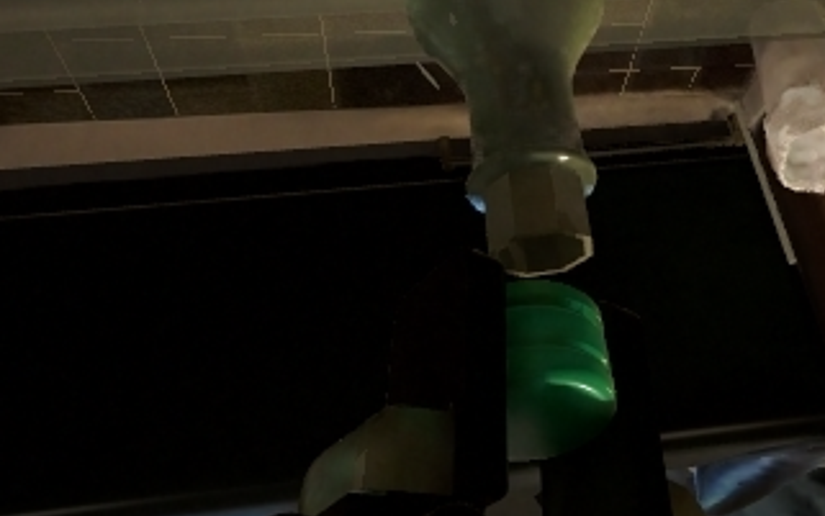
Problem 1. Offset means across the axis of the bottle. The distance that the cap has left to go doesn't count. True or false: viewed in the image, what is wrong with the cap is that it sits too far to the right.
False

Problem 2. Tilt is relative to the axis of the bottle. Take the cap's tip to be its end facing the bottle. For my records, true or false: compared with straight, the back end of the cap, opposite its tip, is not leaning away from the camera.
True

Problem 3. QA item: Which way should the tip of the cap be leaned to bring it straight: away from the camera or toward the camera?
The tip should be leaned 14° toward the camera.

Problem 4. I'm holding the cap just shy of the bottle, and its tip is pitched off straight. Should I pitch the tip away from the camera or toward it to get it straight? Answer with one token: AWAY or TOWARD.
TOWARD

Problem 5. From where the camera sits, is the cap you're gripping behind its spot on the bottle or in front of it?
In front

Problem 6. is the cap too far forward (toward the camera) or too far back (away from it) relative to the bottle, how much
too far forward, 8.4 mm
